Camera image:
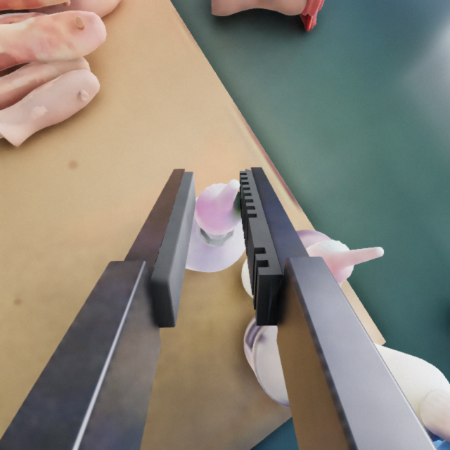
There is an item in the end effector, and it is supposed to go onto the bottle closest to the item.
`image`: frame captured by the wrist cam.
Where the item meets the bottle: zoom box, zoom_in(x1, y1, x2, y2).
zoom_in(150, 180, 270, 300)
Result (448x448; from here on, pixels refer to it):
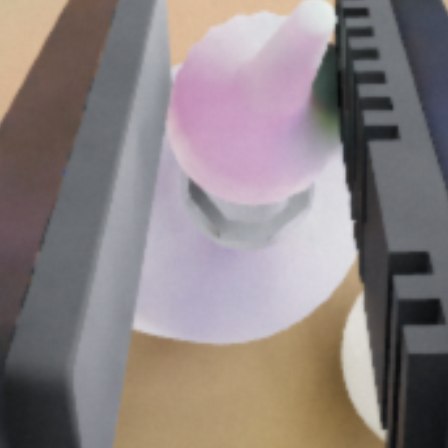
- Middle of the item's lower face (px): [250, 121]
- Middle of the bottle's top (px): [250, 175]
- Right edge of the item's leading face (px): [335, 124]
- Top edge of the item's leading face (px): [251, 38]
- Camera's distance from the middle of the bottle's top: 10.6 cm
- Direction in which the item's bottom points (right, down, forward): [-0.14, 0.16, 0.98]
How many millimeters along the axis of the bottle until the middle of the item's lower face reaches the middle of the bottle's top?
Hard to tell when looking along the axis: about 0 to 8 mm. A look from the side would settle it.
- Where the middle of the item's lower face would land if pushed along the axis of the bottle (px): [248, 126]
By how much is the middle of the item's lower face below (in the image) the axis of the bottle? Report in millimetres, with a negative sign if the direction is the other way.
-4.9
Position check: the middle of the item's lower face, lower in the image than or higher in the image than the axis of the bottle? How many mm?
4.9 mm higher
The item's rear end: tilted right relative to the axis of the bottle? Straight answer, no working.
Yes
